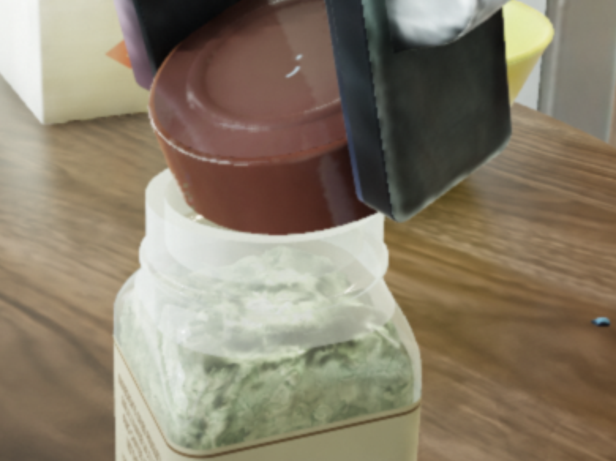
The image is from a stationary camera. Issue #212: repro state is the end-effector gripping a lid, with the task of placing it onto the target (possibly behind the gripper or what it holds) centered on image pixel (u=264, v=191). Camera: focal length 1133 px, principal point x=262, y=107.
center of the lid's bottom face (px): x=321, y=125
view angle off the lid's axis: 54.5 degrees
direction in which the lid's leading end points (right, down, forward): [0.28, 0.78, 0.55]
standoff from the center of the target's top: 15.7 mm
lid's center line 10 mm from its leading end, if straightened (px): x=324, y=58
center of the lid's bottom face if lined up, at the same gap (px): x=267, y=97
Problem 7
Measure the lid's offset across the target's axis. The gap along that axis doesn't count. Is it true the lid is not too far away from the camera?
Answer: Yes
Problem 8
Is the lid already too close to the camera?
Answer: Yes
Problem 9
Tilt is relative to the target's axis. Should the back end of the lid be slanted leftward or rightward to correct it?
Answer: It should be slanted rightward.
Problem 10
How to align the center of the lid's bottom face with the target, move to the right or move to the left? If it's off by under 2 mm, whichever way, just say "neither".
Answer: left
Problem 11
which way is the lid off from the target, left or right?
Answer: right
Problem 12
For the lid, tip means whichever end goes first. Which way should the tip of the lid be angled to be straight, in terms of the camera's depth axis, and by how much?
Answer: Toward the camera, 17.9°
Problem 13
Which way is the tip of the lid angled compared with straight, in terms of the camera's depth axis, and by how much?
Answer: Away from the camera, 17.9°
